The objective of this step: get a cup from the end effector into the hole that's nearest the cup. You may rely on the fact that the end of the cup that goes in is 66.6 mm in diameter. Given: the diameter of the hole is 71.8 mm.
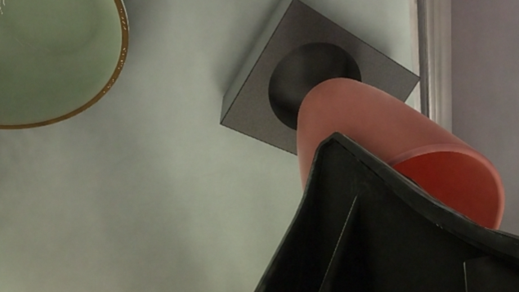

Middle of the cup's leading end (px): (335,113)
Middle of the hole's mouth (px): (316,89)
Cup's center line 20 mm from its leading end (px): (344,127)
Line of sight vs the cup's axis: 32°
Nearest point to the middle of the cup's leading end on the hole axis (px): (324,100)
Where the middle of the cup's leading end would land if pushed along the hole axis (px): (327,101)

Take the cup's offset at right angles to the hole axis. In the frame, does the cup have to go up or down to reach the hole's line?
It has to go up in the frame.

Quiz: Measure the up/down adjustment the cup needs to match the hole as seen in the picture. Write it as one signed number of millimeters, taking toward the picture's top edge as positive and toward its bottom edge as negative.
+10.9 mm

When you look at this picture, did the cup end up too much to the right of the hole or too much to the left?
right

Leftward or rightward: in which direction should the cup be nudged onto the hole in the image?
Leftward
